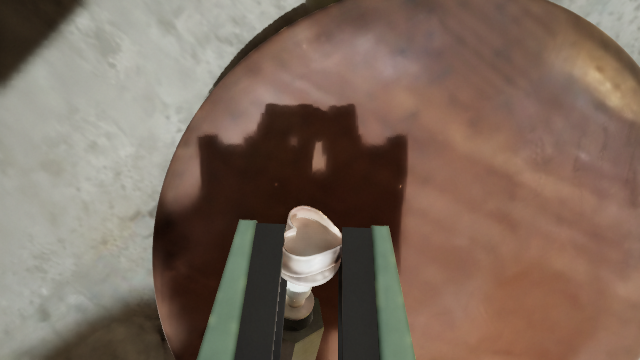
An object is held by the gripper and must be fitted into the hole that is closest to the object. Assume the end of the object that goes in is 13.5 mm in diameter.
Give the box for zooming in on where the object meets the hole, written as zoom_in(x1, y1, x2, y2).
zoom_in(200, 140, 420, 360)
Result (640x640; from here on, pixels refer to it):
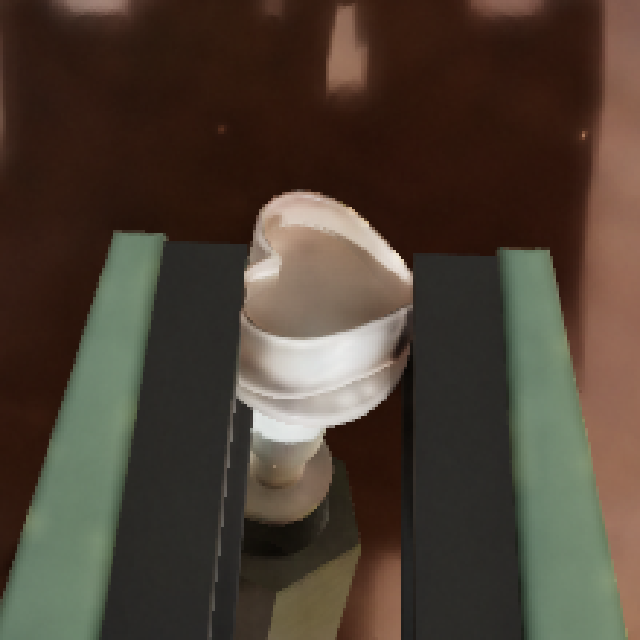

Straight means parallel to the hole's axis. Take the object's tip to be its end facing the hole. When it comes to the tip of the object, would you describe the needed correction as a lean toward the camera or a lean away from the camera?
Toward

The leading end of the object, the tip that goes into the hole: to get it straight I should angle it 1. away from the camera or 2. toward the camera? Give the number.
2

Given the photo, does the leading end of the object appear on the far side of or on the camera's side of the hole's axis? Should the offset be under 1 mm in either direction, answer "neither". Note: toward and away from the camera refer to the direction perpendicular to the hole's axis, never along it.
neither

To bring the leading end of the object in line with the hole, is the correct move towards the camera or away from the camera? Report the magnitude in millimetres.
0.1 mm towards

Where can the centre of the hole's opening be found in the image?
(266, 502)

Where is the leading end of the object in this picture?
(273, 470)

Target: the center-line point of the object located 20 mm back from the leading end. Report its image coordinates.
(294, 388)

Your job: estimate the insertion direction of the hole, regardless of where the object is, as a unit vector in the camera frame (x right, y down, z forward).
[-0.17, 0.84, 0.51]

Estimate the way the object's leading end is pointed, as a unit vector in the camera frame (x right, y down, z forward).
[-0.16, 0.67, 0.73]

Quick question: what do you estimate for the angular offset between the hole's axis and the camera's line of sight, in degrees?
40

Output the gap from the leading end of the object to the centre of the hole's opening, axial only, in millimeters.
5.5

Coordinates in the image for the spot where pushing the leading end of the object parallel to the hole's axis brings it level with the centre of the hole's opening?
(267, 501)
